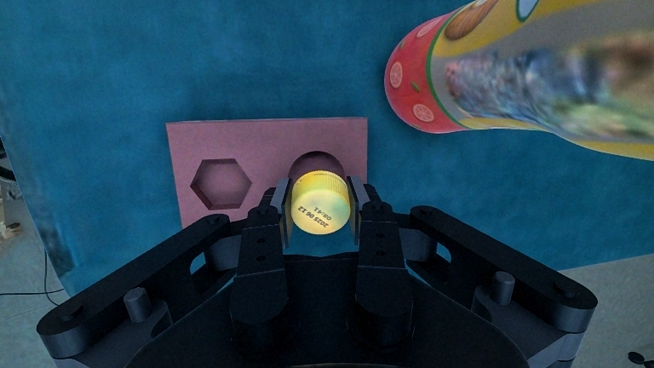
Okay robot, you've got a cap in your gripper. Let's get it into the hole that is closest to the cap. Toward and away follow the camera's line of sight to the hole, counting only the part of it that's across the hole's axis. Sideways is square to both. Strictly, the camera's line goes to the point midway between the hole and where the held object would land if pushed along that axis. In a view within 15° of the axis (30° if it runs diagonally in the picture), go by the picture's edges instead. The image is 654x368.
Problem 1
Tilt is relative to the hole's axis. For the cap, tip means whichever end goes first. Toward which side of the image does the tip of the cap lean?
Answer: Right

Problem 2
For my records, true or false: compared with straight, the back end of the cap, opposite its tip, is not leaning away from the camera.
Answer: False

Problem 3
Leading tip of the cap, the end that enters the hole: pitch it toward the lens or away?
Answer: Away

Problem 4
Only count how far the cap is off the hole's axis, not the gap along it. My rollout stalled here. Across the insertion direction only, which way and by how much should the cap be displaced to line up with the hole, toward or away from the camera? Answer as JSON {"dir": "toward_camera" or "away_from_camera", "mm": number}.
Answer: {"dir": "toward_camera", "mm": 4.0}

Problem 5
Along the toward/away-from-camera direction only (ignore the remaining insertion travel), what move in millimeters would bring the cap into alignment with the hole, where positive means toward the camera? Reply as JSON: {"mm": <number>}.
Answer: {"mm": 4.0}
